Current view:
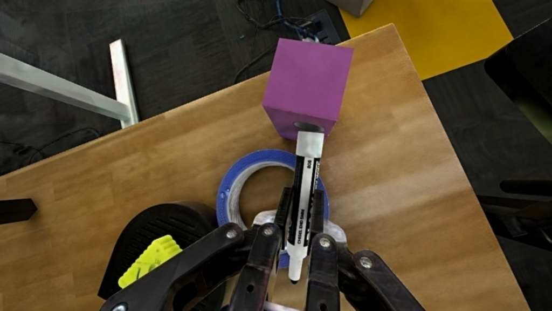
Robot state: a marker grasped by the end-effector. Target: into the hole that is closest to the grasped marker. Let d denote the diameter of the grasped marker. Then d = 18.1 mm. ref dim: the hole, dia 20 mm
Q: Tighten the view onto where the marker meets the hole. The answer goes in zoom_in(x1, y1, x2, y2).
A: zoom_in(240, 80, 370, 210)
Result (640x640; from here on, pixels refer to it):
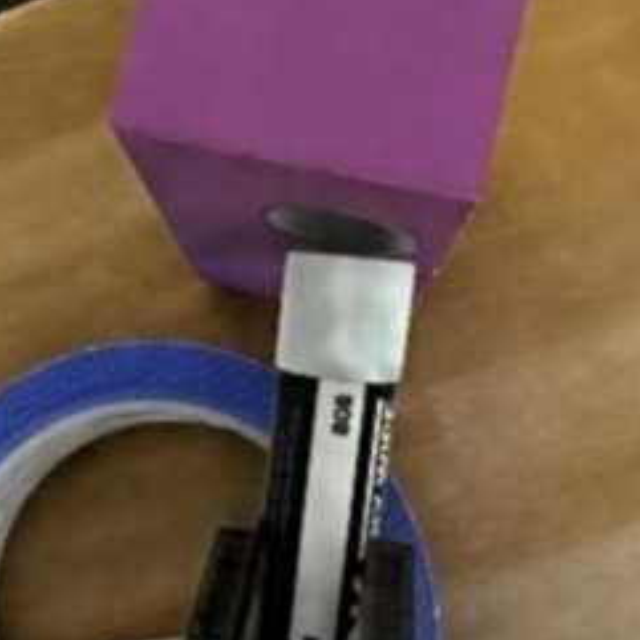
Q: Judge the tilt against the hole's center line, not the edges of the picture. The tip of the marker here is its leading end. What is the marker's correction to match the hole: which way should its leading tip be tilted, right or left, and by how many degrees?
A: Right, 7 degrees
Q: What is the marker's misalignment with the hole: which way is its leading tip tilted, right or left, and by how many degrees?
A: Left, 7 degrees
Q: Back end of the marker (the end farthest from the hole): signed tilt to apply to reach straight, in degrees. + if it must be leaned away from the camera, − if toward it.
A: -12°
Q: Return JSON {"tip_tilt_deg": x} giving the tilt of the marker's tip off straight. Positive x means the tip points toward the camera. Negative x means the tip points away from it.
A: {"tip_tilt_deg": 12}
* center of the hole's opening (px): [336, 231]
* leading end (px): [350, 257]
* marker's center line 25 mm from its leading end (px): [330, 429]
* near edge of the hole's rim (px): [339, 213]
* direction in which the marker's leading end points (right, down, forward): [0.10, -0.99, -0.12]
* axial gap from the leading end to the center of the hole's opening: 3 mm
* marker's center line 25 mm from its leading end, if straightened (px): [310, 427]
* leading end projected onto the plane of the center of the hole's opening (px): [355, 238]
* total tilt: 14°
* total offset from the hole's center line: 3 mm
